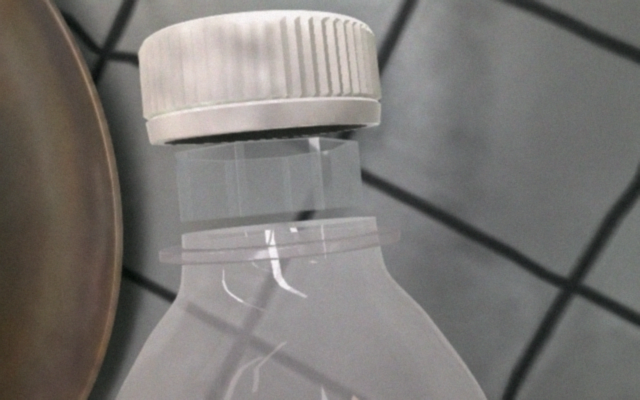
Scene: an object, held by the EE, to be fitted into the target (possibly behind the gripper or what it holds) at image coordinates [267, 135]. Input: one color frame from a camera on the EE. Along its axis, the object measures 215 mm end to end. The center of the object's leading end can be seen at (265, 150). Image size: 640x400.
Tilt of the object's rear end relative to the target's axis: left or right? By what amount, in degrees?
left, 1°
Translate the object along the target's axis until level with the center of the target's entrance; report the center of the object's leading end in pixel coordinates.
(263, 135)
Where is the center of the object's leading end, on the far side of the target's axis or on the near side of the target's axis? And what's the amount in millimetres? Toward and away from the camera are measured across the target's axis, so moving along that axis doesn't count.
Can't tell exactly from this view: probably between 1 mm to the near side and 12 mm to the far side. I'd look again from closer, or from another side.
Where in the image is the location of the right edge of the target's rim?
(366, 126)
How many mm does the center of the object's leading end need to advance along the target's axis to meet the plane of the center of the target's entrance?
2 mm
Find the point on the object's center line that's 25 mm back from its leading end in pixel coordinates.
(281, 340)
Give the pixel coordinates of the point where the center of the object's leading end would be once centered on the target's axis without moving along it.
(268, 150)
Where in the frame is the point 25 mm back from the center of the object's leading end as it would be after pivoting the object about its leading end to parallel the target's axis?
(283, 335)
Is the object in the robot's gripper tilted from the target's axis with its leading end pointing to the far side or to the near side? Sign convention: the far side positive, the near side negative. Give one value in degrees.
5
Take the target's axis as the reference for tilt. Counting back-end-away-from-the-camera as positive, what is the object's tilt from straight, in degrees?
-5 degrees
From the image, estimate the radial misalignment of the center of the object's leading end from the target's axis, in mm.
2 mm
